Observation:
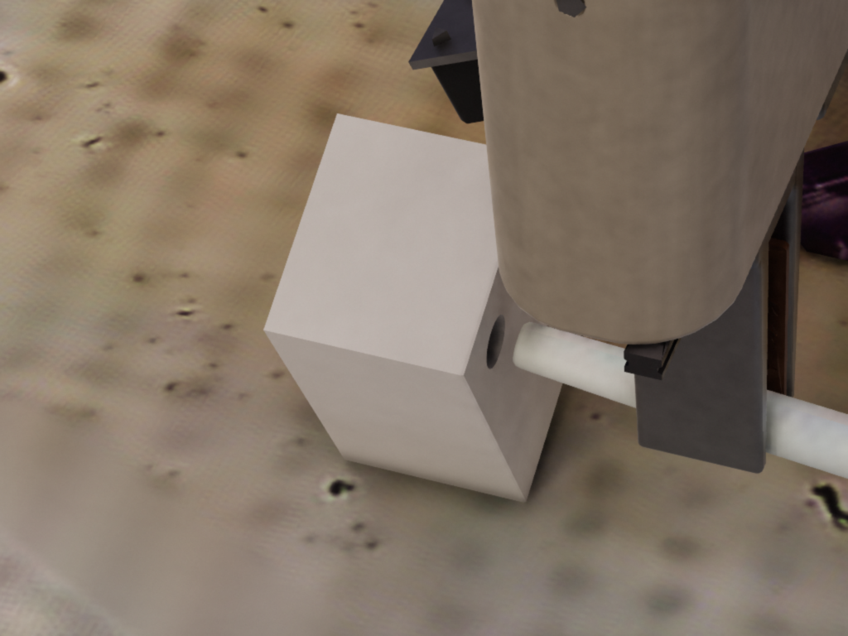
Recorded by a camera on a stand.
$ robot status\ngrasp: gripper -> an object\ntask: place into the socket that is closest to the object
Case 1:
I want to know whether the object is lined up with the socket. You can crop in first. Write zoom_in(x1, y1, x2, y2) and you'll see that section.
zoom_in(450, 250, 670, 470)
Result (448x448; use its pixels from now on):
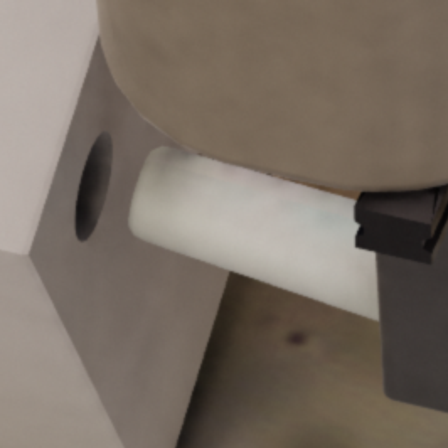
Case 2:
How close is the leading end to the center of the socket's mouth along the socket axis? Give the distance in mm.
5.2 mm
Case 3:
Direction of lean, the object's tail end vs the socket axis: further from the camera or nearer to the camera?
further
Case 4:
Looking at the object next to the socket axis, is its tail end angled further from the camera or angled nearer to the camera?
further
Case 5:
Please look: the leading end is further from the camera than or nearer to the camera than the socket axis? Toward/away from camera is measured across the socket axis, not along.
nearer
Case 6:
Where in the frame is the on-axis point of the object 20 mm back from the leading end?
(321, 244)
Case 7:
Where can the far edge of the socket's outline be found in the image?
(107, 189)
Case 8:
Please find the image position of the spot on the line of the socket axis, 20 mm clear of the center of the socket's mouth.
(275, 227)
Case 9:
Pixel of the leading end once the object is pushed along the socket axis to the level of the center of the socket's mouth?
(92, 177)
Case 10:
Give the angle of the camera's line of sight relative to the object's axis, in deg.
81°
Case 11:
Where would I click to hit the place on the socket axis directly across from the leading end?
(140, 197)
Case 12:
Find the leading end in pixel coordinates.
(139, 188)
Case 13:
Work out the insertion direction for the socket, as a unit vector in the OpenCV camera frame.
[-0.94, -0.21, 0.28]
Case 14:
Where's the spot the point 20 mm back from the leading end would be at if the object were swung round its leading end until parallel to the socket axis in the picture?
(322, 229)
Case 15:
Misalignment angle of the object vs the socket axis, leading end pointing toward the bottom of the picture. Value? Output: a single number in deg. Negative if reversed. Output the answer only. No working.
-4
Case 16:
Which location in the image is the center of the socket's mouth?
(93, 186)
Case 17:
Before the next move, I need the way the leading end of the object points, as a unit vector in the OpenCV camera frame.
[-0.94, -0.29, 0.19]
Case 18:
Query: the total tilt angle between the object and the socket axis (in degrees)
7°
